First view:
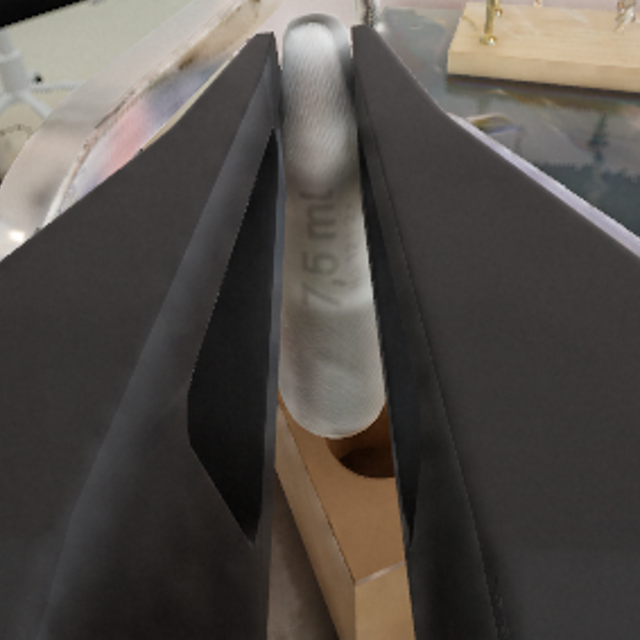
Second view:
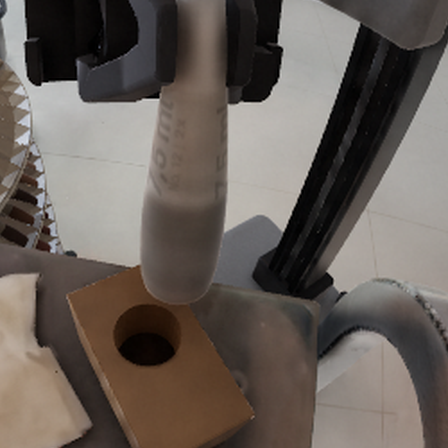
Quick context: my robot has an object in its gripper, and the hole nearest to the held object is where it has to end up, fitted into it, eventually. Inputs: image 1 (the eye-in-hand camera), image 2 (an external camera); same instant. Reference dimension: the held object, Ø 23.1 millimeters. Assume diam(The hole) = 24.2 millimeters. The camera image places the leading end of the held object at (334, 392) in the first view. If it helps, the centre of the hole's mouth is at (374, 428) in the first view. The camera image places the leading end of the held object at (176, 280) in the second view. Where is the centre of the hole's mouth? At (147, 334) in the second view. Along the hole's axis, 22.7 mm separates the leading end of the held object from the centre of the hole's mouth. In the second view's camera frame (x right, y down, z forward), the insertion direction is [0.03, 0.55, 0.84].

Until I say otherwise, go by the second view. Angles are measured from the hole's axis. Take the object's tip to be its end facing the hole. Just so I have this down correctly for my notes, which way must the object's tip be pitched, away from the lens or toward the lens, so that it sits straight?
Away

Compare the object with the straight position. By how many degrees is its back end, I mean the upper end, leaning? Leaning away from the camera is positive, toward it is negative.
+7°

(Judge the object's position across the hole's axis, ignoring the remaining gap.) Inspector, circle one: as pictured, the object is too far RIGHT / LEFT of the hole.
Right

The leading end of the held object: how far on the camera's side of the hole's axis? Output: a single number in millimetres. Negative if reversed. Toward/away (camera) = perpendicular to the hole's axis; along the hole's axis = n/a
-9.2

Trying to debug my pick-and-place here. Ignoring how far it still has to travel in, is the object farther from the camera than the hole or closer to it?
Farther
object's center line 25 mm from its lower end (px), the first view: (329, 317)
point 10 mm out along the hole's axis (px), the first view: (374, 400)
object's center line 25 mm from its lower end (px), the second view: (183, 222)
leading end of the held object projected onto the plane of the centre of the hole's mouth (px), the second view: (171, 313)
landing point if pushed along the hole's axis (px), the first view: (336, 459)
